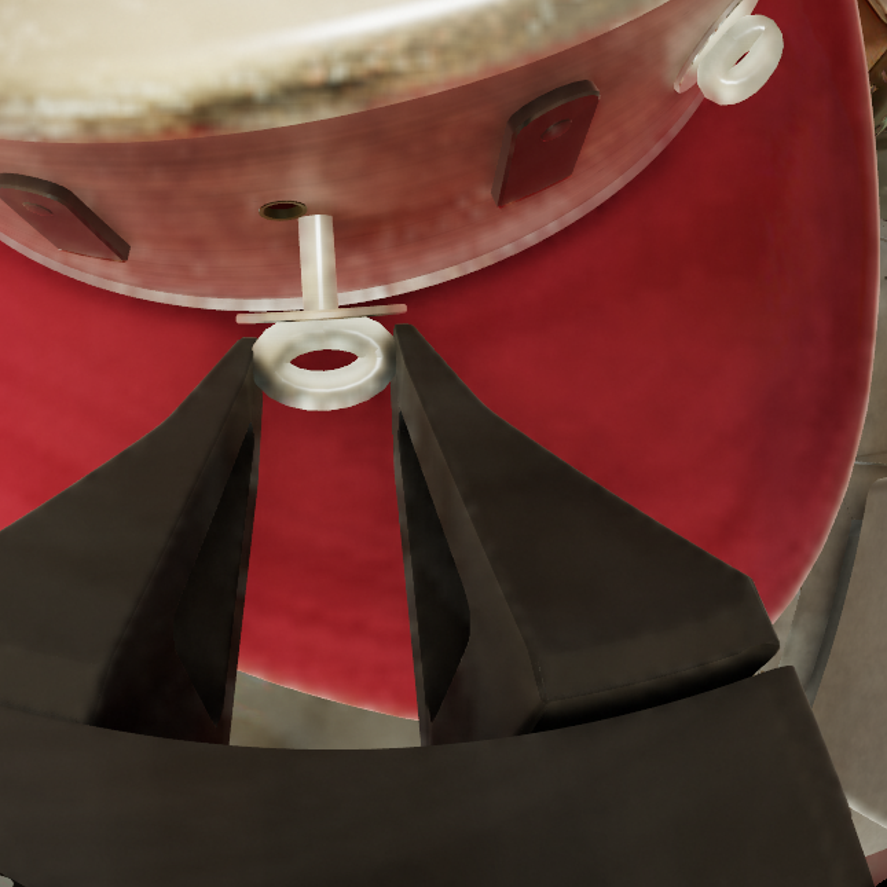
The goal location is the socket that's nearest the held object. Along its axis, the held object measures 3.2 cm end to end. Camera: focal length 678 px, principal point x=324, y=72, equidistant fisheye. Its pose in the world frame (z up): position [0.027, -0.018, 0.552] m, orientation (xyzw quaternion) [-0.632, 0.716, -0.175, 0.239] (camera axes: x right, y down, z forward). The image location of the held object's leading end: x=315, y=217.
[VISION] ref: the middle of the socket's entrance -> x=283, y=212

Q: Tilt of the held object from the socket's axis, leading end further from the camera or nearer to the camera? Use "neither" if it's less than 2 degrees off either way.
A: Nearer
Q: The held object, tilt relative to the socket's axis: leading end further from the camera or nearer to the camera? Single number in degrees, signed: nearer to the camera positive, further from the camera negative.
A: +14
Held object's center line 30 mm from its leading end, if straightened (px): x=331, y=400
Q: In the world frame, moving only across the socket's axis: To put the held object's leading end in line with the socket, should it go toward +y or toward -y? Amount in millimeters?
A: +y, 5 mm
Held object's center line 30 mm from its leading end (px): x=327, y=400
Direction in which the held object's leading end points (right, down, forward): [-0.06, -0.94, 0.34]
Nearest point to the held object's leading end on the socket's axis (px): x=283, y=218
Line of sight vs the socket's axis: 67 degrees
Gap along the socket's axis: 1 mm
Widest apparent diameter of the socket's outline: 38 px
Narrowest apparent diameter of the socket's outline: 14 px
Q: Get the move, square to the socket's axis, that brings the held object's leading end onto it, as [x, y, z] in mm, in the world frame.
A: [0.0, 5.0, 1.2]
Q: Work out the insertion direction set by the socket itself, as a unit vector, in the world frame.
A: [1.00, 0.00, 0.00]
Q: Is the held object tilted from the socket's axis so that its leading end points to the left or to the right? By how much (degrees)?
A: Right, 1 degree
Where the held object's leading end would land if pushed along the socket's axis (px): x=314, y=211
